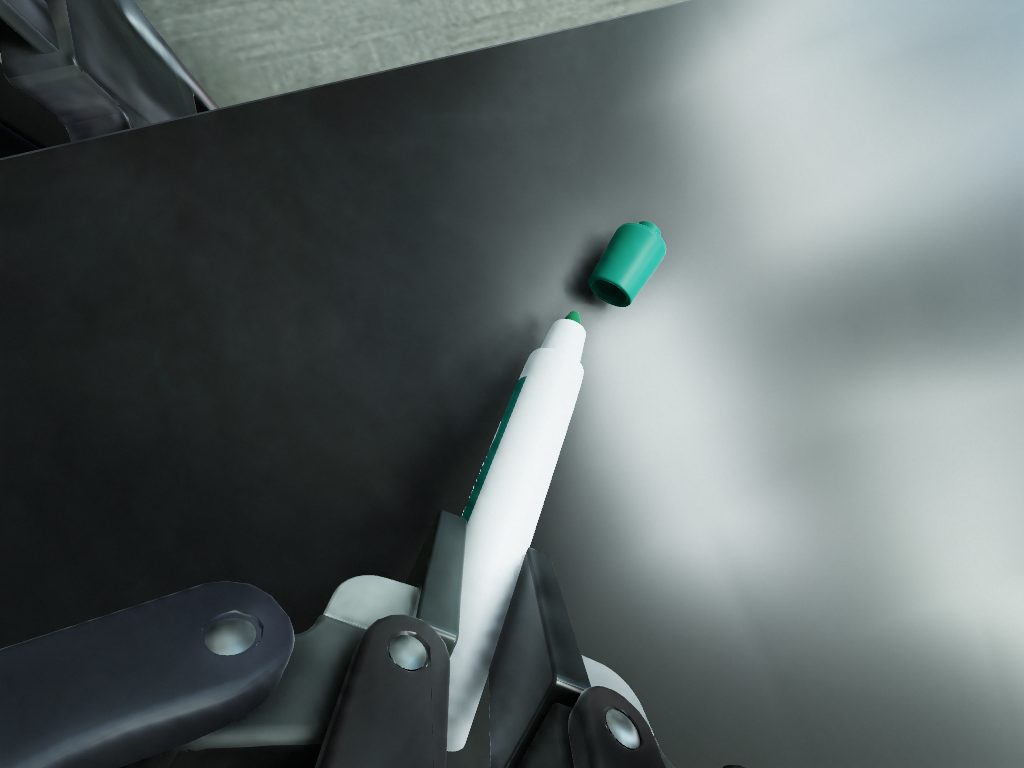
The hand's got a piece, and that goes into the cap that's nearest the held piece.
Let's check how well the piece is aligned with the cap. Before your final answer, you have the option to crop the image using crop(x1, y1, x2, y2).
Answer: crop(420, 150, 670, 400)
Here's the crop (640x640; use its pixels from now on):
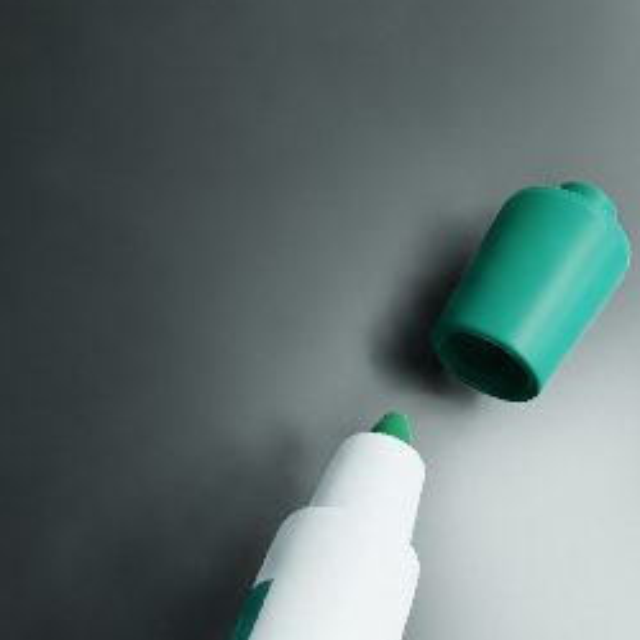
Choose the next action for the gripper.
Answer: Swing the piece's tail end 12 degrees left and 19 degrees away from the camera, pivoting on its leading end. Shift the piece 5.4 mm right and 6.1 mm away from the camera. Then slide it straight in.
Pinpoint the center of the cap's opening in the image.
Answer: x=483, y=365
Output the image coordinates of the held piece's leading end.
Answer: x=397, y=419
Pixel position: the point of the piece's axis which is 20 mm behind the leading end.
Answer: x=351, y=544
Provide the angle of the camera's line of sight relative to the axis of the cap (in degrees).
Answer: 64
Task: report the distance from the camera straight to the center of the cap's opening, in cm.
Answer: 14.6 cm
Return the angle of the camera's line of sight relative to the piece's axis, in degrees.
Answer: 50
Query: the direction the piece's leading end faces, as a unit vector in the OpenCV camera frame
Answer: [0.34, -0.82, 0.46]
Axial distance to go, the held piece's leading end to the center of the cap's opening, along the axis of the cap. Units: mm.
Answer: 15.5 mm
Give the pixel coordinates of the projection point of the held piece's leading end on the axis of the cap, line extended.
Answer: x=421, y=456
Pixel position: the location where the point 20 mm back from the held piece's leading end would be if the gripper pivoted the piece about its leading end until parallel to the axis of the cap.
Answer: x=310, y=546
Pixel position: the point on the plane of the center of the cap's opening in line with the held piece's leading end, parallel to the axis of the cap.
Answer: x=461, y=325
